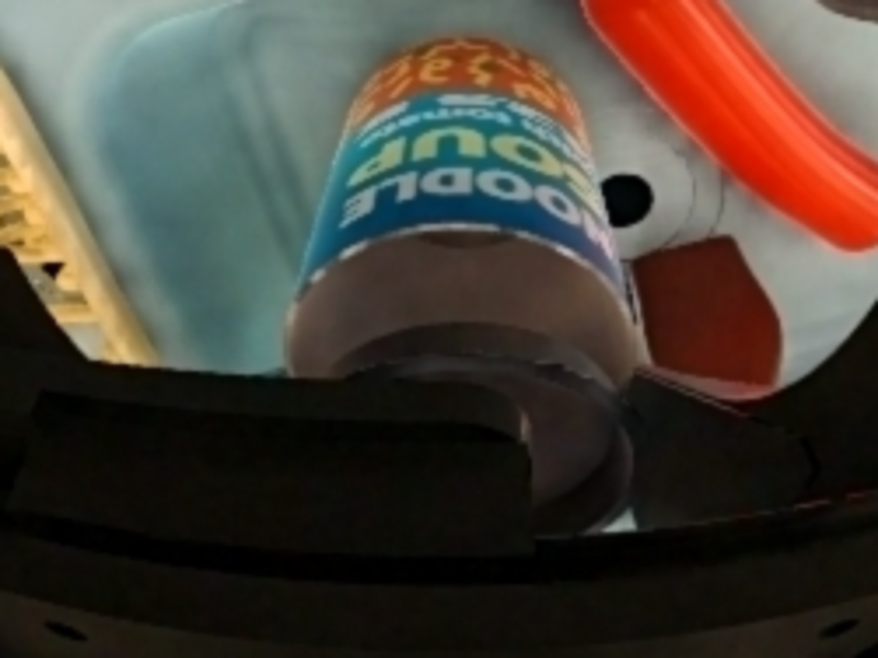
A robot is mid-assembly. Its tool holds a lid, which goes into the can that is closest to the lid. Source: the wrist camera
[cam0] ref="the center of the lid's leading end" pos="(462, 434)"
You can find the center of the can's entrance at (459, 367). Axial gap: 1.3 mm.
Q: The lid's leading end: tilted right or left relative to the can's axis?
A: Left
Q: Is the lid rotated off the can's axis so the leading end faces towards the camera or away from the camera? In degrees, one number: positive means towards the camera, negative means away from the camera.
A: +1
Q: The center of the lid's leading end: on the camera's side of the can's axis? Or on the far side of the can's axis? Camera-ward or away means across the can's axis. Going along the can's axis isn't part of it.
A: Far side
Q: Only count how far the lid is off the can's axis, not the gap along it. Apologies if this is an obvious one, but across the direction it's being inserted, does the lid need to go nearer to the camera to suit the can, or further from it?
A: nearer
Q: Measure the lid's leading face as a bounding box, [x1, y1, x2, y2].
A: [304, 322, 620, 517]
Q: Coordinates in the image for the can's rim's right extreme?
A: (631, 365)
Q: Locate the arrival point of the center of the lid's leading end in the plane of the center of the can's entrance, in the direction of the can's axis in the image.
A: (462, 429)
